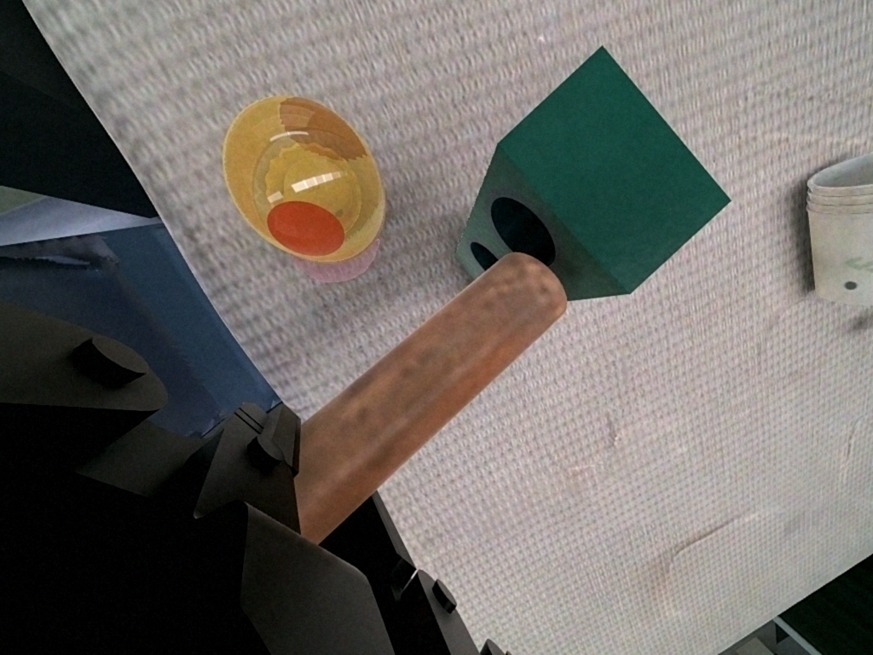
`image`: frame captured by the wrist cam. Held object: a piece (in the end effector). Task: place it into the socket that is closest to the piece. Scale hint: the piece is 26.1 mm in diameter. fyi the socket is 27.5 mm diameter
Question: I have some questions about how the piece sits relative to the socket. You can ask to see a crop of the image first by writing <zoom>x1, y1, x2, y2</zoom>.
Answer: <zoom>290, 110, 690, 510</zoom>
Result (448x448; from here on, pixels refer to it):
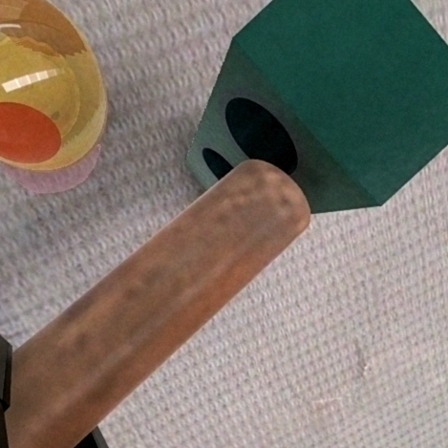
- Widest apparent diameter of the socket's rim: 96 px
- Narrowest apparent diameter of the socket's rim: 47 px
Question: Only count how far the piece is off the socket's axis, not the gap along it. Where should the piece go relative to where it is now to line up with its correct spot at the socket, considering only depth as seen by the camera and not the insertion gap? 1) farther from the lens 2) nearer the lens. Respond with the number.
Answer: 1
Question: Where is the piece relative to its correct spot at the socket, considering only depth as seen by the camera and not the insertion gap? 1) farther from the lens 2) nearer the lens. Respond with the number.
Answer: 2
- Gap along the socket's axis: 9 mm
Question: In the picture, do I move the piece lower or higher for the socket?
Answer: Move it higher in the picture.
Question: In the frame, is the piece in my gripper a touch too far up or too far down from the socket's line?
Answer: down
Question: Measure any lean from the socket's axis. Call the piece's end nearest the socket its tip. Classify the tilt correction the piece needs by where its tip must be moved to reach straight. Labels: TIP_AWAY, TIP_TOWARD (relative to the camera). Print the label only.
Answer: TIP_TOWARD
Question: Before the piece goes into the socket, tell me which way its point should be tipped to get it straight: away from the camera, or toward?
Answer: Toward
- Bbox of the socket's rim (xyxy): [225, 97, 297, 175]
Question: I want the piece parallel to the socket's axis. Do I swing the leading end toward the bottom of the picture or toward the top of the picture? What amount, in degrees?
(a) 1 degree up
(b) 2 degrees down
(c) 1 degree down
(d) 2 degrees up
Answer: d
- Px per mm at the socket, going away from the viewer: 1.7
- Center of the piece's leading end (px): [271, 197]
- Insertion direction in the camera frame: [0.73, -0.68, -0.01]
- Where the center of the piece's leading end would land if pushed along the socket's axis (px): [295, 174]
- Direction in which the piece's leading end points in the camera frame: [0.75, -0.64, 0.16]
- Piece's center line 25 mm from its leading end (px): [207, 253]
